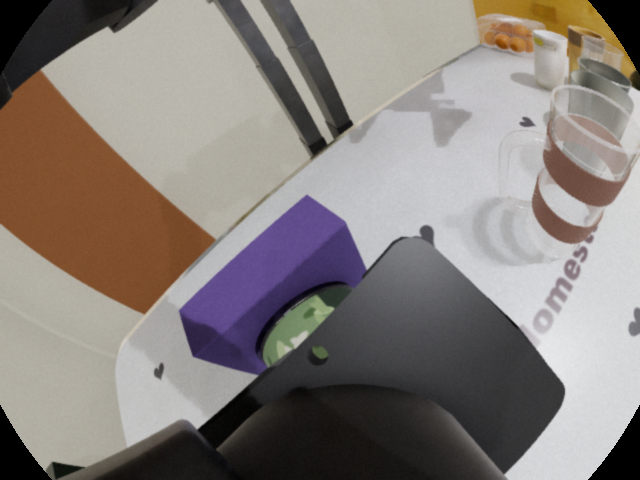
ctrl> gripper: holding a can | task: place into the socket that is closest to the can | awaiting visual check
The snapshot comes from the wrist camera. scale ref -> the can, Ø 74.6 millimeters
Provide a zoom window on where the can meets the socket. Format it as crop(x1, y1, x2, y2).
crop(230, 200, 440, 410)
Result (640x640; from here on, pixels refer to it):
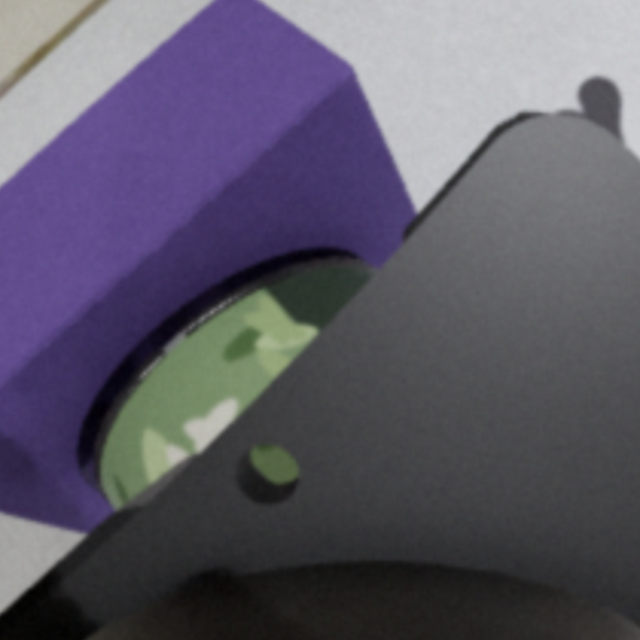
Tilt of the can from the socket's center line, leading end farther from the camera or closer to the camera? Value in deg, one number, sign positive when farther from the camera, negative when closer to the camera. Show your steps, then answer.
Leading end at (255, 400)
10 mm back along its center line: (282, 433)
If it were straight, that would be at (283, 434)
The difference has a component of 1.1 px closer to the camera
At about 1.91 px/mm, that's 1.1 / 1.91 = 0.6 mm
Its rear end leans asin(0.6 / 10) = 3° that way, so its leading end points farther from the camera
So: 3
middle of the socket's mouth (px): (239, 388)
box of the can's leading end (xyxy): [91, 255, 393, 515]
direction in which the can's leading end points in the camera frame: [-0.56, -0.46, 0.69]
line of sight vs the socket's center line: 63°
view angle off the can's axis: 61°
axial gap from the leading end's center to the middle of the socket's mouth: 4.2 mm
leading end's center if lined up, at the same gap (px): (250, 402)
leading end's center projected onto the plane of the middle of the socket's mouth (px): (244, 386)
